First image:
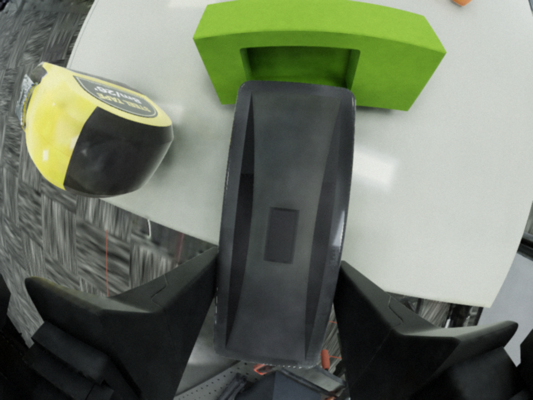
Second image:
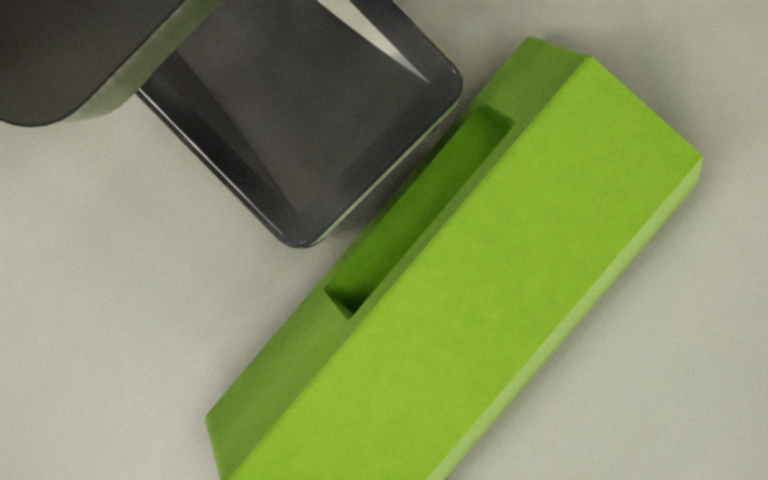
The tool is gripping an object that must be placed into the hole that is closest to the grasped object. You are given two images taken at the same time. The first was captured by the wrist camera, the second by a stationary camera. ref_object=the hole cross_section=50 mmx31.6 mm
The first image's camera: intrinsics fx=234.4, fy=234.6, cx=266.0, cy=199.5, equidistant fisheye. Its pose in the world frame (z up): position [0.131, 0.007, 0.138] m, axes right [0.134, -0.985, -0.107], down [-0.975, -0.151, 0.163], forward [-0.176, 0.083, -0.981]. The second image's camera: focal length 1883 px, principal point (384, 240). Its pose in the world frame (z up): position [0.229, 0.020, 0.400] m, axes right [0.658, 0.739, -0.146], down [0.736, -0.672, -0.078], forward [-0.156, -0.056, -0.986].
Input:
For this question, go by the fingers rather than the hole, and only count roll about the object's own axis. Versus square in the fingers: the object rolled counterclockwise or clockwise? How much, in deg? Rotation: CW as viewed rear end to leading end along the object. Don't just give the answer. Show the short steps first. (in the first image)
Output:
Across its leading end, its midline runs from (250, 93) to (346, 102)
Square in the fingers, that would run from (249, 91) to (345, 103)
So it's rolled about 5° counterclockwise
Answer: 5° counterclockwise

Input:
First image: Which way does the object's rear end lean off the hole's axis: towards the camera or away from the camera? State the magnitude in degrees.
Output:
14° away

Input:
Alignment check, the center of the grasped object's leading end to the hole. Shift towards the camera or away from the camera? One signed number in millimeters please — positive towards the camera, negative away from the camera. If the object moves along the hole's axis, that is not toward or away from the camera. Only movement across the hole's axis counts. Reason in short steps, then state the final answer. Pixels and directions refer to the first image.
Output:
The first image: leading end at (298, 96), hole at (300, 72)
The second image: leading end at (386, 175), hole at (416, 208)
Let g be the gap along the axis, d the offset away from the first image's camera, and s the offset to the right in the first image
s ≈ -1.5 mm
In the first image it looks 11.2 mm out along the axis: 0.71 g + 0.71 d + 0.01 s = 11.2
In the second image it looks 8.9 mm out along the axis: 0.97 g + 0.25 d - 0.01 s = 8.9
Solving: g = 6.9 mm, d = 8.9 mm
Answer: 8.9
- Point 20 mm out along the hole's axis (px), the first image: (302, 107)
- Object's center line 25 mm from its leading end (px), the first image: (293, 147)
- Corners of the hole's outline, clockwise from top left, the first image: (238, 48), (362, 50), (348, 96), (250, 94)
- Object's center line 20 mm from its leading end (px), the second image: (315, 104)
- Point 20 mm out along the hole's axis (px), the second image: (339, 144)
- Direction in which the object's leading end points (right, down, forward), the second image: [0.70, 0.71, 0.00]
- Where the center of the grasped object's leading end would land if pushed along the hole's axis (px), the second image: (411, 197)
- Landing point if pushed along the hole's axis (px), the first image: (298, 85)

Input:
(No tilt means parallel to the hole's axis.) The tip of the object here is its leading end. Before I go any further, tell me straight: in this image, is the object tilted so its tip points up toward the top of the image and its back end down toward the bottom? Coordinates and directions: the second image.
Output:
No
